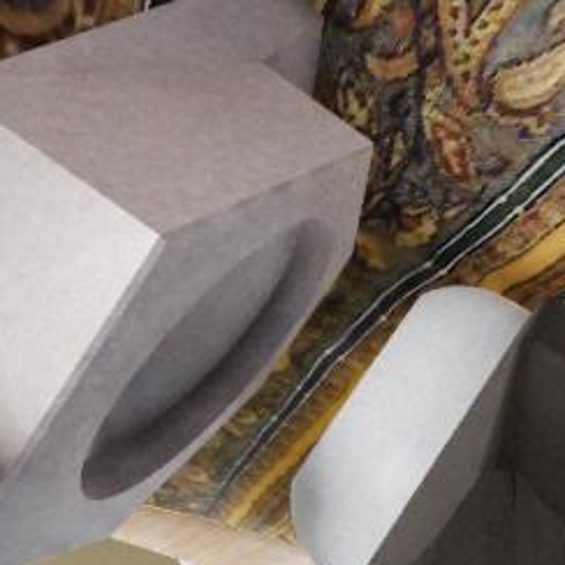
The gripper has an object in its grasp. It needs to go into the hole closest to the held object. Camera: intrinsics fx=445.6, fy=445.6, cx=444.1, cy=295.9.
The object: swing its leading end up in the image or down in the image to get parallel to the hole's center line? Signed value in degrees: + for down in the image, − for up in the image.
-1
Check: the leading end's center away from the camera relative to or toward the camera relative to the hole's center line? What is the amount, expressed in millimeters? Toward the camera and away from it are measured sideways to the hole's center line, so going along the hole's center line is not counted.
Away, 3.8 mm
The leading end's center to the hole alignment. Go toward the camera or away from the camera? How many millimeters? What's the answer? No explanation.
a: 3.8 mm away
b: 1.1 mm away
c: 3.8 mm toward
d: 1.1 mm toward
c
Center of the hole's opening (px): (236, 350)
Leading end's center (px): (360, 382)
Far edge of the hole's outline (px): (266, 363)
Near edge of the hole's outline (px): (176, 322)
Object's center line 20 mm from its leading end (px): (435, 432)
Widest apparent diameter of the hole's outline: 369 px
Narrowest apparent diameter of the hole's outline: 95 px
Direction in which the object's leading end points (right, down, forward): [-0.82, -0.57, -0.04]
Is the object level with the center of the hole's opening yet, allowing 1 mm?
No
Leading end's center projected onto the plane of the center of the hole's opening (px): (269, 318)
